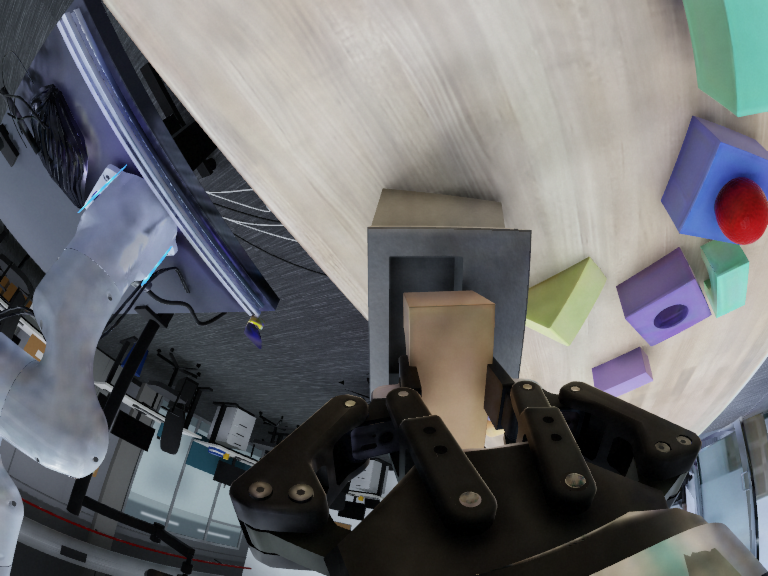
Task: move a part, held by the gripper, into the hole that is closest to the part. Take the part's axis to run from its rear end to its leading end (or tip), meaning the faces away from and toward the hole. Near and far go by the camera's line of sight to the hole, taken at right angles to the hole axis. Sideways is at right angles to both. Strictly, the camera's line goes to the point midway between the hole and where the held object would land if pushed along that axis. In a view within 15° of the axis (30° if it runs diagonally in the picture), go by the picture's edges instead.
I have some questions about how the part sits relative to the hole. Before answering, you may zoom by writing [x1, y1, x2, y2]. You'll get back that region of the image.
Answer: [260, 200, 570, 510]
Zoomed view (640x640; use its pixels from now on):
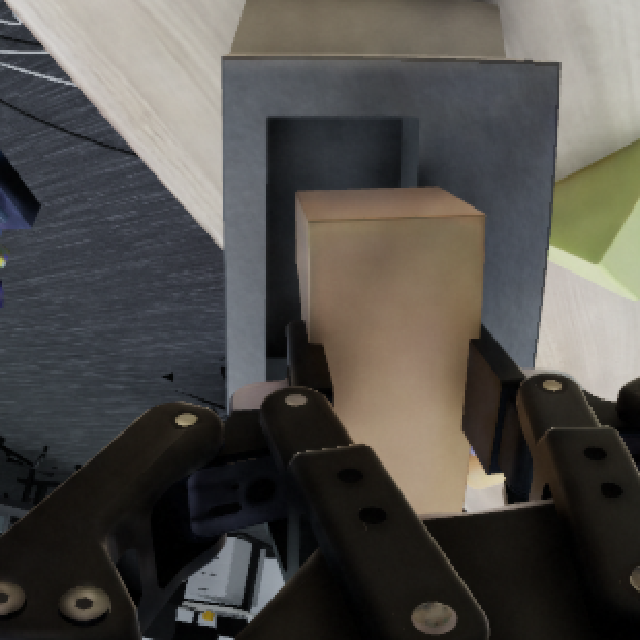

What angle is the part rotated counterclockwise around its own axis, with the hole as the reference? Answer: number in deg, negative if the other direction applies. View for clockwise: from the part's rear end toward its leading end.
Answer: 1

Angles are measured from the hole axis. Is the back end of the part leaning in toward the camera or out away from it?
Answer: toward

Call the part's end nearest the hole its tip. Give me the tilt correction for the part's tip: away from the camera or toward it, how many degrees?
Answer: Toward the camera, 2°

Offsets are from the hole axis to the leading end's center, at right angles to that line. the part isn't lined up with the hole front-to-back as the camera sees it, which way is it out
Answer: back, away from the camera

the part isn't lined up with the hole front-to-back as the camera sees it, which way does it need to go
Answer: forward, toward the camera

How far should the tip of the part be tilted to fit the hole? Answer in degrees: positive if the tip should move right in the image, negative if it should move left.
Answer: +2°

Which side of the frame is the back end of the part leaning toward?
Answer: Right
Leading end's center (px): (366, 327)
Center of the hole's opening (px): (340, 262)
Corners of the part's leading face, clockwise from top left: (294, 189), (438, 185), (426, 444), (297, 452)
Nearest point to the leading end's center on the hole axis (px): (342, 268)
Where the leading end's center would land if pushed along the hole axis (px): (363, 320)
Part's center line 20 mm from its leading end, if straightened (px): (377, 359)
